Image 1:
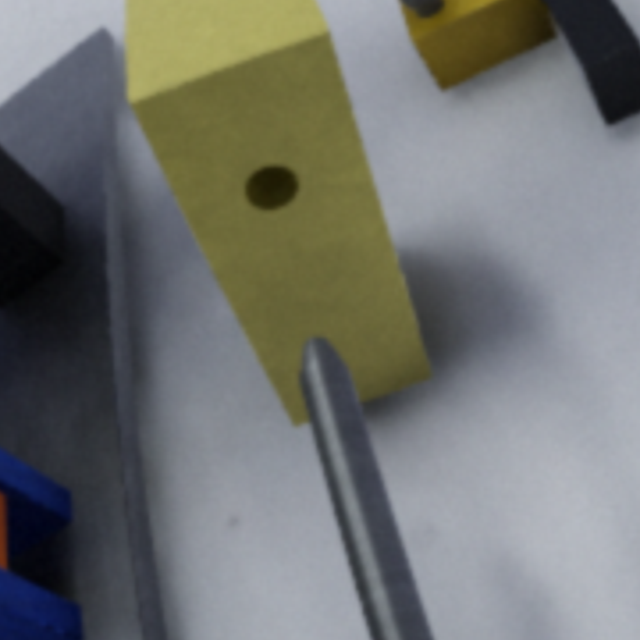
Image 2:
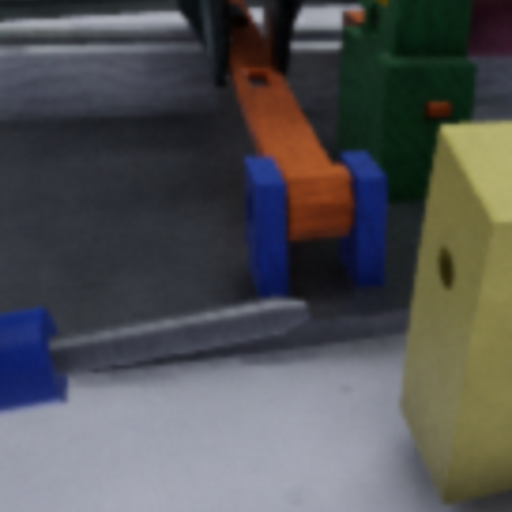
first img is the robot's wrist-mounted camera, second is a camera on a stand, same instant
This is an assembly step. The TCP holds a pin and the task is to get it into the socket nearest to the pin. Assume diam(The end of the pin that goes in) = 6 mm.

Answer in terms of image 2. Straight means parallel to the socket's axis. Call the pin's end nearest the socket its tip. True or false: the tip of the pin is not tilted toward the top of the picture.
False
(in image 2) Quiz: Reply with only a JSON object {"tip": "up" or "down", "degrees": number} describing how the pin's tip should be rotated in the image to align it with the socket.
{"tip": "down", "degrees": 4}
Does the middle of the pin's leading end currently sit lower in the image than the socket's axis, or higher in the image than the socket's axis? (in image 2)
Lower
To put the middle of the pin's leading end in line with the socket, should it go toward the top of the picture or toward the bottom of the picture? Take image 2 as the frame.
Up
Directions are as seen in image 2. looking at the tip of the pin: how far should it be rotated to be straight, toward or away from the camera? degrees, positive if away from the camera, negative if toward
+6°
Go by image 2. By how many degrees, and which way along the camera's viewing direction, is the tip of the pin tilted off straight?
6° toward the camera
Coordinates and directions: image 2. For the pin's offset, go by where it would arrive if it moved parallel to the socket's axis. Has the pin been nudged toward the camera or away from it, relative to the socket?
Away from it
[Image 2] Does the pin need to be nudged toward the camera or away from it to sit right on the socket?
Toward it
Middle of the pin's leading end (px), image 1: (315, 342)
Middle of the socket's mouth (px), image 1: (271, 188)
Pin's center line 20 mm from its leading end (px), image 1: (356, 489)
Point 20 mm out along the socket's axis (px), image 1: (299, 287)
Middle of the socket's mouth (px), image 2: (445, 267)
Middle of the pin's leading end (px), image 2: (307, 308)
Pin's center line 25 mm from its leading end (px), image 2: (160, 337)
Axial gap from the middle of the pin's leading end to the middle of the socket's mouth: 23.3 mm
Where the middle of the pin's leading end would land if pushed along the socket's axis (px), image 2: (440, 292)
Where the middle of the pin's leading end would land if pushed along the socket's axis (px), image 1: (281, 222)
